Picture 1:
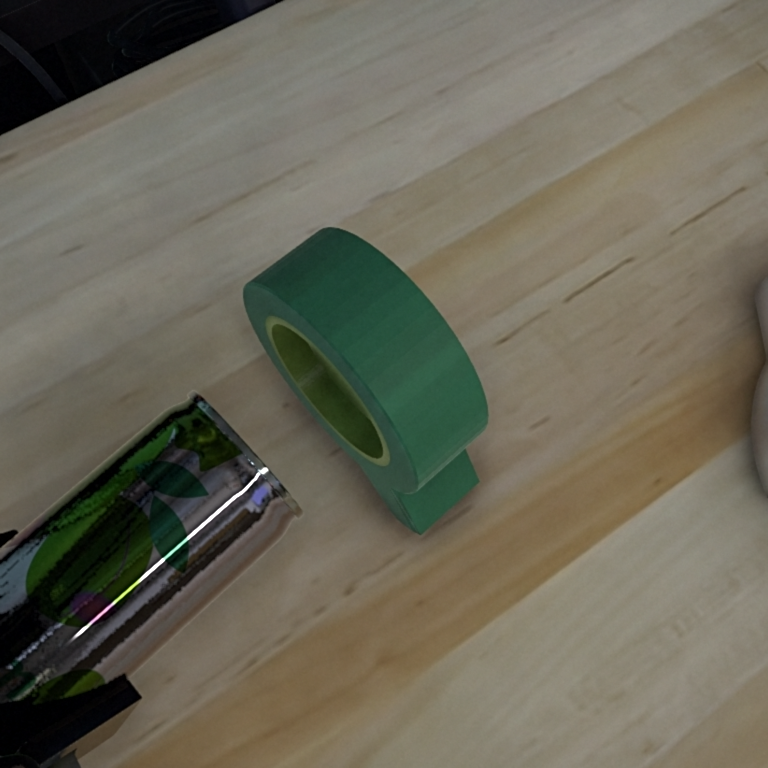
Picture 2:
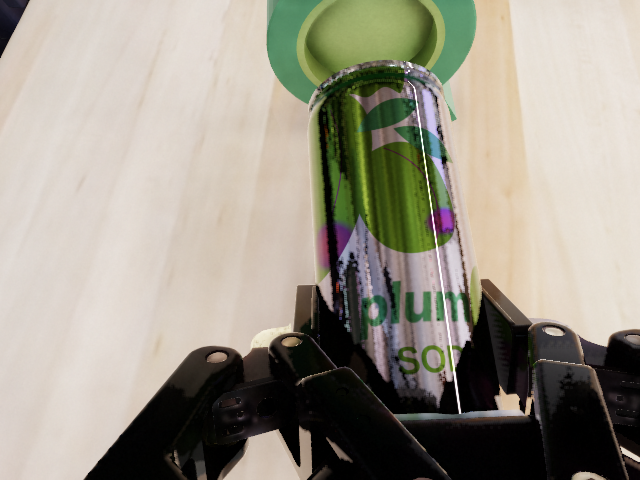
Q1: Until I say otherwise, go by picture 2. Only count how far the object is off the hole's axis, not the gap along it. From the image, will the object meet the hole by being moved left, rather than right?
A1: No
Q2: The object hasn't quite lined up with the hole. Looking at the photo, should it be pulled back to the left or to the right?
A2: It should be pulled back to the right.
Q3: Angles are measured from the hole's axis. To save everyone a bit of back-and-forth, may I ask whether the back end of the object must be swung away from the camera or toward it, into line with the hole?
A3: Toward
